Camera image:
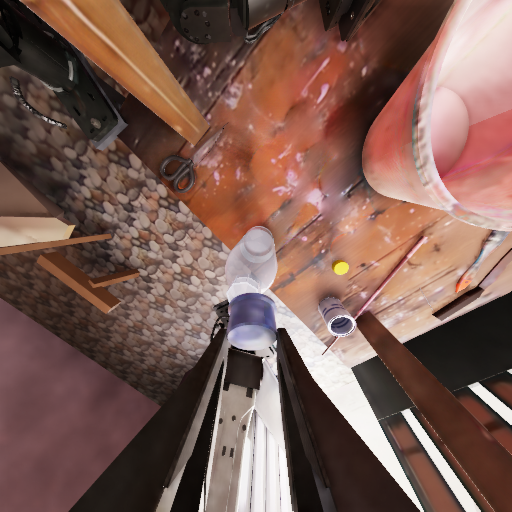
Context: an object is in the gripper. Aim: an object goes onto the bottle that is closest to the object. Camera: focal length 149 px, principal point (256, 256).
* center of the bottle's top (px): (243, 296)
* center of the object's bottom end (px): (252, 309)
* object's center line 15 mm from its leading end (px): (252, 330)
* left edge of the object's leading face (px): (228, 306)
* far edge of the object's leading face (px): (248, 322)
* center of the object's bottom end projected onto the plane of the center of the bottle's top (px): (254, 295)
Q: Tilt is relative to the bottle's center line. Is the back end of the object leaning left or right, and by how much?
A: Right, 7.3°
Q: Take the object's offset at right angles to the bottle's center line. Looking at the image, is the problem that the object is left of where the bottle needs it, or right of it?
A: It's right of it.
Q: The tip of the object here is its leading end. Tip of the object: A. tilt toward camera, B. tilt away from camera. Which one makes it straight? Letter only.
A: B
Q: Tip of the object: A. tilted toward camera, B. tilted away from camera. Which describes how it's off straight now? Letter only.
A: A
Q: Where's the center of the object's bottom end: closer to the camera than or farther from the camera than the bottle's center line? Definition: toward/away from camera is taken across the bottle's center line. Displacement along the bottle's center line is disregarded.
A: closer
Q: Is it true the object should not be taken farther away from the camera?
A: No
